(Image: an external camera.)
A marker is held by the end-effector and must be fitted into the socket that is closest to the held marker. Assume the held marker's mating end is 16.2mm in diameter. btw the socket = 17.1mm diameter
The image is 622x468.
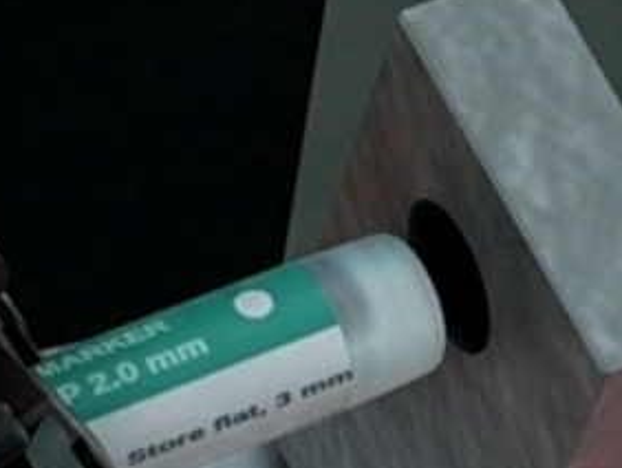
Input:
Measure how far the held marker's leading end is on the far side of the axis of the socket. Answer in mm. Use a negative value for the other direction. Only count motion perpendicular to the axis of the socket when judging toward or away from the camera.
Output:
4.9

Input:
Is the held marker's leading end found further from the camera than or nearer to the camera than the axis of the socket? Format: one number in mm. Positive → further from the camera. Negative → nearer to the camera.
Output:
4.9

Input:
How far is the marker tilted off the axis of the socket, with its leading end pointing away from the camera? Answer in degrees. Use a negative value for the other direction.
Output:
-0.3

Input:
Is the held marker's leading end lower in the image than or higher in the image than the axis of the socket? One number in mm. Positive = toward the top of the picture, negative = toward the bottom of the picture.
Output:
-0.9

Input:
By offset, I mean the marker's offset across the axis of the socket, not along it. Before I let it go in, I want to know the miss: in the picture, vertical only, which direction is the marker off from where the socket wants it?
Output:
Down
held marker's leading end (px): (415, 298)
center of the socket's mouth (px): (448, 276)
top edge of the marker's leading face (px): (388, 229)
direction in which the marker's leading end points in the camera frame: [0.87, -0.34, 0.36]
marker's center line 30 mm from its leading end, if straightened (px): (160, 396)
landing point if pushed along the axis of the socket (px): (435, 290)
